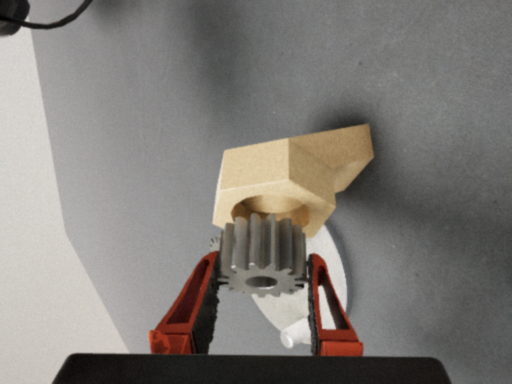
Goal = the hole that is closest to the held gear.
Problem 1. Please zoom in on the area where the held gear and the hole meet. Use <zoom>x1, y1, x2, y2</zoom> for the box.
<zoom>150, 150, 340, 340</zoom>
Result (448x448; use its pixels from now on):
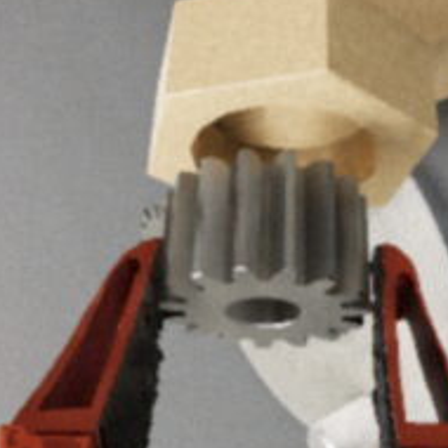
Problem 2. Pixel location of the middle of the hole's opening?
[285, 157]
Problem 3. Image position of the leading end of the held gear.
[266, 199]
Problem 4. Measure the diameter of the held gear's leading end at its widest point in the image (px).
198
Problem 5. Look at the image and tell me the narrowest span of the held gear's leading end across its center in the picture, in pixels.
95
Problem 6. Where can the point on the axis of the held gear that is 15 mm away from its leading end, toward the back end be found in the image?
[264, 264]
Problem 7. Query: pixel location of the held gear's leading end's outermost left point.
[167, 197]
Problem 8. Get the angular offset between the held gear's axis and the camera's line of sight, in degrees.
61.7
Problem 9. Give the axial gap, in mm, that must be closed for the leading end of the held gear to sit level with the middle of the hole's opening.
13.3 mm
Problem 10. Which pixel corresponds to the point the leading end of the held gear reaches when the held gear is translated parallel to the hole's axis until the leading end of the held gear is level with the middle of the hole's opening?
[268, 146]
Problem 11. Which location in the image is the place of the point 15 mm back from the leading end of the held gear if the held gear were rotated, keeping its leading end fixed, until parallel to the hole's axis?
[264, 265]
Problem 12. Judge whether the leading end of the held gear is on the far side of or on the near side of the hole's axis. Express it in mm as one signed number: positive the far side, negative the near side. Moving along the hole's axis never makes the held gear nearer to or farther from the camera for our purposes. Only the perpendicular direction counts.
-4.4
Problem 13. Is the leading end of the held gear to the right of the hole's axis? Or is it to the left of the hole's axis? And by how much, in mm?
3.9 mm left
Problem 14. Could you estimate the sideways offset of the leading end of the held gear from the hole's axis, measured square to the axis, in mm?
5.9
